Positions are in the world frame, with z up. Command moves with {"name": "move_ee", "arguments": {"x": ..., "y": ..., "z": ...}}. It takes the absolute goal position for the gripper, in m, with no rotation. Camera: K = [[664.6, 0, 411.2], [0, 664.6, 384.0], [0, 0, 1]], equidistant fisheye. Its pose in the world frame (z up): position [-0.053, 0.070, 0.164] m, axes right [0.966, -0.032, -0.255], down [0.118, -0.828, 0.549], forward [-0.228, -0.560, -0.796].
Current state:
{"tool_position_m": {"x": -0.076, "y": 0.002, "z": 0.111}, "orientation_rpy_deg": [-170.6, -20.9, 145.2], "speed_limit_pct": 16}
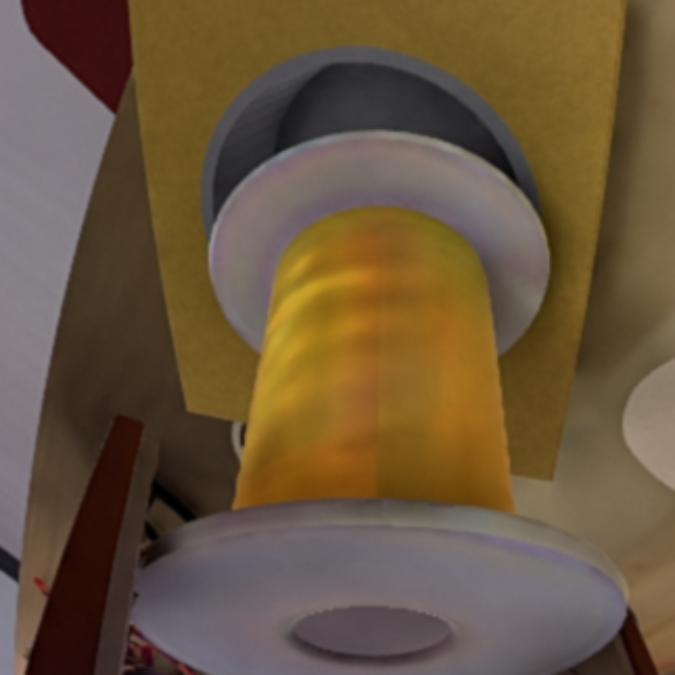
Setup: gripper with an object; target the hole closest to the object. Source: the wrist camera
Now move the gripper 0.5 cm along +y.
{"name": "move_ee", "arguments": {"x": -0.076, "y": 0.007, "z": 0.111}}
